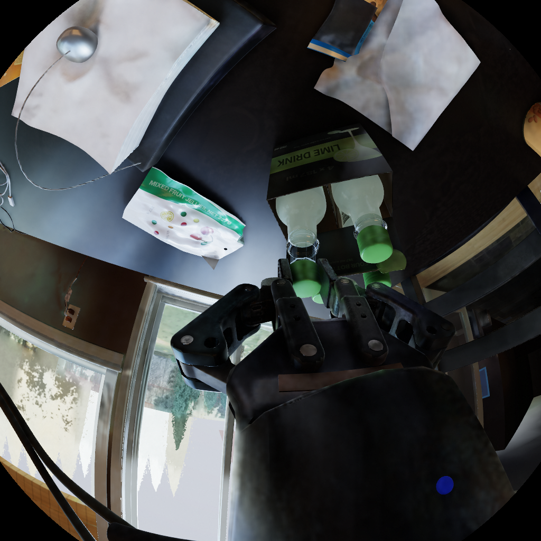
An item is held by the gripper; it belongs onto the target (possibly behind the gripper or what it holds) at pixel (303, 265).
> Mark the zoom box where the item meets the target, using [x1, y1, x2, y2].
[250, 230, 350, 330]
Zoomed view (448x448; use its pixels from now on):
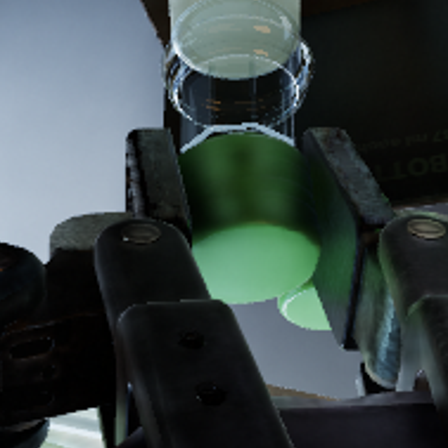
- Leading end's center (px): (236, 179)
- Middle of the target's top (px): (239, 157)
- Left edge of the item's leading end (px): (161, 186)
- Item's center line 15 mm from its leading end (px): (245, 252)
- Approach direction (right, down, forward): [0.06, -0.83, 0.55]
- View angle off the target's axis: 55.0°
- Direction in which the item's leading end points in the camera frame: [-0.01, -0.79, 0.62]
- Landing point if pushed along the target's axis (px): (236, 157)
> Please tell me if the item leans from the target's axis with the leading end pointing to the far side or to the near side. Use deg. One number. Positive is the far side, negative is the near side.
4.1
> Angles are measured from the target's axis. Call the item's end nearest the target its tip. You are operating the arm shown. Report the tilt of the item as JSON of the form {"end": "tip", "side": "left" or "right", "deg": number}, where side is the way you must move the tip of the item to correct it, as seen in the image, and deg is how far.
{"end": "tip", "side": "right", "deg": 4.7}
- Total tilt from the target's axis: 6.2°
